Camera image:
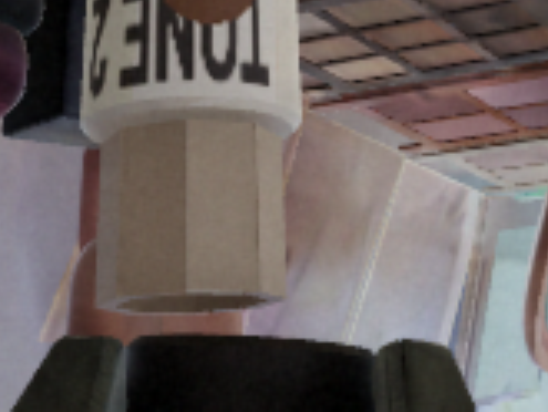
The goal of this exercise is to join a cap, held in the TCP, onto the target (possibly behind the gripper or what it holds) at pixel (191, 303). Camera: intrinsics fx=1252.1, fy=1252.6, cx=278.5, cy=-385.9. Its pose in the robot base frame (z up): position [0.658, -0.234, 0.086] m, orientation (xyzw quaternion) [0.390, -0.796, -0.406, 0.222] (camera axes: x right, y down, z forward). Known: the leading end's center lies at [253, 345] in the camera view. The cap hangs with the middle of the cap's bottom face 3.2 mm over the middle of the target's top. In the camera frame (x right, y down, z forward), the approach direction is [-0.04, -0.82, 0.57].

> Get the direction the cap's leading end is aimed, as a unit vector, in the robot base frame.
[-0.04, -0.07, -1.00]

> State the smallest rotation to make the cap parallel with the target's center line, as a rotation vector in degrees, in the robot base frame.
[4, -2, 0]

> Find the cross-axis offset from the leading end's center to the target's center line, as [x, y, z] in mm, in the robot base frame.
[1.6, 4.9, 0.0]

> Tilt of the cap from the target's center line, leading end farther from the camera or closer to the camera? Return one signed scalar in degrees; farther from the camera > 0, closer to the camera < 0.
-1

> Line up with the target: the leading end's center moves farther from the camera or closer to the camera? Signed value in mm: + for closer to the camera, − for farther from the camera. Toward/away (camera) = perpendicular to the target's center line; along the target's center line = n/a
-1.8

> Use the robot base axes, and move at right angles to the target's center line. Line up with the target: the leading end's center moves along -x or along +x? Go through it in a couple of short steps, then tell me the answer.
Move right ≈ -4.8 mm, along [-0.63, -0.78, 0.00]
Move farther from the camera ≈ 1.8 mm, along [-0.78, 0.63, 0.00]
x: -4.8 × -0.63 + 1.8 × -0.78 = 1.6 mm
=> +x

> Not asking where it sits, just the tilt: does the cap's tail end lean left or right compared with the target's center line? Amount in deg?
left, 5°

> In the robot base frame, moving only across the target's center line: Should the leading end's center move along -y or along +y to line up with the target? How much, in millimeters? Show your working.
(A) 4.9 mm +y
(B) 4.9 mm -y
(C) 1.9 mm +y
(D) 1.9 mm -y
Move right ≈ -4.8 mm, along [-0.63, -0.78, 0.00]
Move farther from the camera ≈ 1.8 mm, along [-0.78, 0.63, 0.00]
y: -4.8 × -0.78 + 1.8 × 0.63 = 4.9 mm
=> A
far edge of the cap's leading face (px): [251, 354]
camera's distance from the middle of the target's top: 11.4 cm
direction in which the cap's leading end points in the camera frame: [0.04, -0.83, 0.56]
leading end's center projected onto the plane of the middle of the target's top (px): [252, 298]
